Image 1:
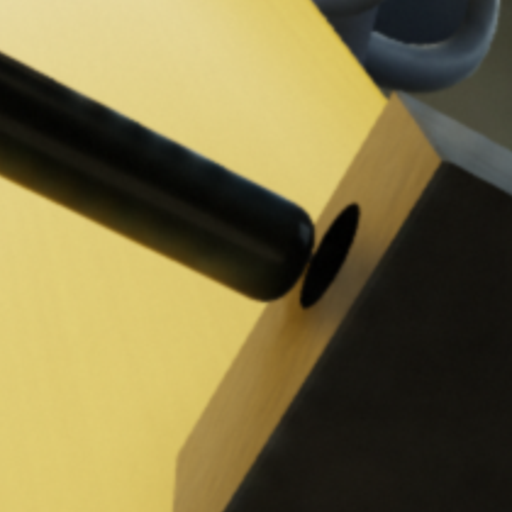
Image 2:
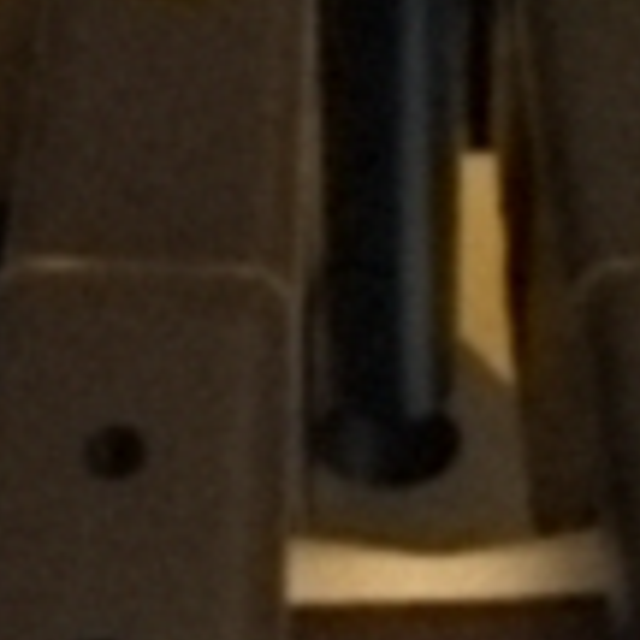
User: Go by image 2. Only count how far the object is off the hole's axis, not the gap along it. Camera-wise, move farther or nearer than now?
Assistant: Nearer
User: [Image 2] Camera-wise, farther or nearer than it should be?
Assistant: Farther
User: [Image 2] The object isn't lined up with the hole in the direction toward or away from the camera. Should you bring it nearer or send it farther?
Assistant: Nearer
